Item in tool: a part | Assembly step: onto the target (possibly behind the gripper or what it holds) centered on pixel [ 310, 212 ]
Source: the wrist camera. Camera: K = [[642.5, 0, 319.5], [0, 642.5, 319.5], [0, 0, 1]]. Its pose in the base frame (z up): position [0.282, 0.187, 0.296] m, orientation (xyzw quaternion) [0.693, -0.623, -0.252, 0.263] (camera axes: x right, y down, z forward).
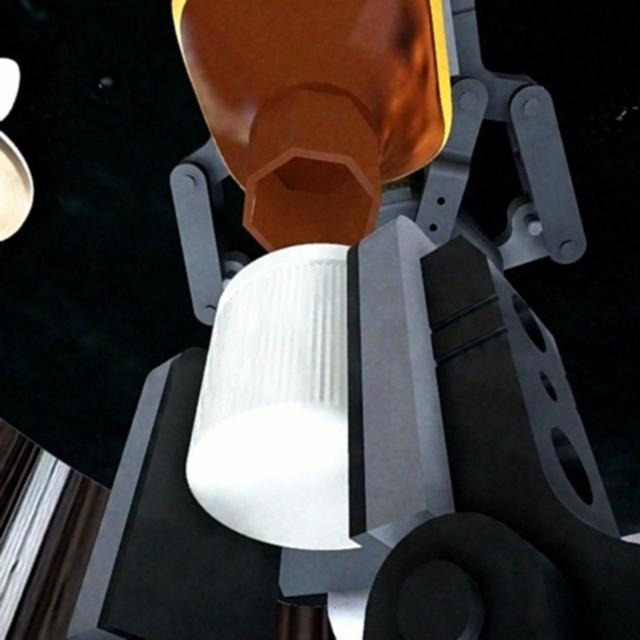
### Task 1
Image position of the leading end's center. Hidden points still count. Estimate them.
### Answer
(323, 327)

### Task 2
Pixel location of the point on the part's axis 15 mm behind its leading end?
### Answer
(320, 416)

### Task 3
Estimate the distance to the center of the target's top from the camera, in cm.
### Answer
10.6 cm

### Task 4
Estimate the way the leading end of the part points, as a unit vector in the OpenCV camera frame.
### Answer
[0.03, -0.70, 0.71]

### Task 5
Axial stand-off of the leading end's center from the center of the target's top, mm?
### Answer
25.3 mm

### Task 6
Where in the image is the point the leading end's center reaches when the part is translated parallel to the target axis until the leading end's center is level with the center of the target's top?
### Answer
(326, 222)

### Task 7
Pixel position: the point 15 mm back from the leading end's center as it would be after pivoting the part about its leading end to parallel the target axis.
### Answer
(321, 413)

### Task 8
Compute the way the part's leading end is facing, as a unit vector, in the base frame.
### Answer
[0.03, 0.00, -1.00]

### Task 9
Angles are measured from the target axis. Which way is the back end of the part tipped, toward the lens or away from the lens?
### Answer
Away from the lens

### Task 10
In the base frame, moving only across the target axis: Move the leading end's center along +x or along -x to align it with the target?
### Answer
+x

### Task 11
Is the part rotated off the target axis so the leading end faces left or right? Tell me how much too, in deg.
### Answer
0°

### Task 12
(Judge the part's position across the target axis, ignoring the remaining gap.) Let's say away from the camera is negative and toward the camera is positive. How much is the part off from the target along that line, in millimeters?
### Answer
-1.9 mm

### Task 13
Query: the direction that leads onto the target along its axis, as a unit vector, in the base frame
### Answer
[0.00, 0.00, -1.00]

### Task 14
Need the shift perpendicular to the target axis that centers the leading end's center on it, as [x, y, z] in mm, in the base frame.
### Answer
[1.7, 2.7, 0.0]
